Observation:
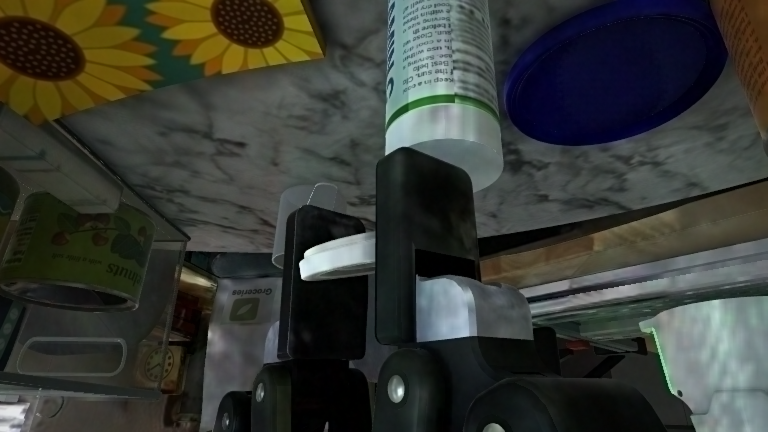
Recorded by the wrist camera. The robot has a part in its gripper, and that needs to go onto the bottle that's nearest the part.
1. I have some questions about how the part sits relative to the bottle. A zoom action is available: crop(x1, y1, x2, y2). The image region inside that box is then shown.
crop(190, 0, 590, 400)
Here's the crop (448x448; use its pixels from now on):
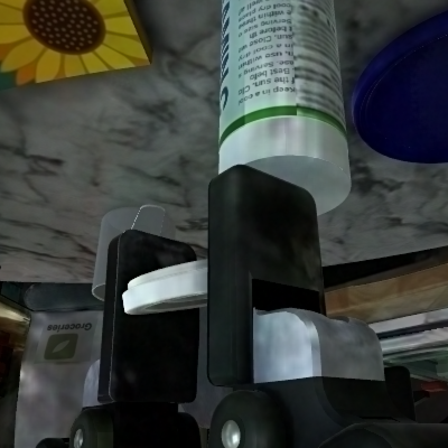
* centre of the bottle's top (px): [284, 192]
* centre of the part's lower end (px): [203, 271]
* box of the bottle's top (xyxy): [218, 155, 351, 222]
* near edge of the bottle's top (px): [289, 155]
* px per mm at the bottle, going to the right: 4.5
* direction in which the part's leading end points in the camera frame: [-0.18, -0.96, 0.19]
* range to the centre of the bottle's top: 11.3 cm
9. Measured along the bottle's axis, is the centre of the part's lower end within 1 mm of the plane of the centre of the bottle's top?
no
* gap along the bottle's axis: 19 mm
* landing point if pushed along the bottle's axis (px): [206, 191]
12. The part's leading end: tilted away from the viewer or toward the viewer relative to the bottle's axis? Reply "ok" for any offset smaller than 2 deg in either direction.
toward
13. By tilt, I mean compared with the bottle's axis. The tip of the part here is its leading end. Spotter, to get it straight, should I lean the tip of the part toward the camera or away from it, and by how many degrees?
Away from the camera, 13.7°
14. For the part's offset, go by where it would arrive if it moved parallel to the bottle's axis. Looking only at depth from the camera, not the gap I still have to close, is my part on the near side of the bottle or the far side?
It's on the near side.
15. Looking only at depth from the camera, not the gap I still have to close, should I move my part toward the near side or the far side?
Toward the far side.
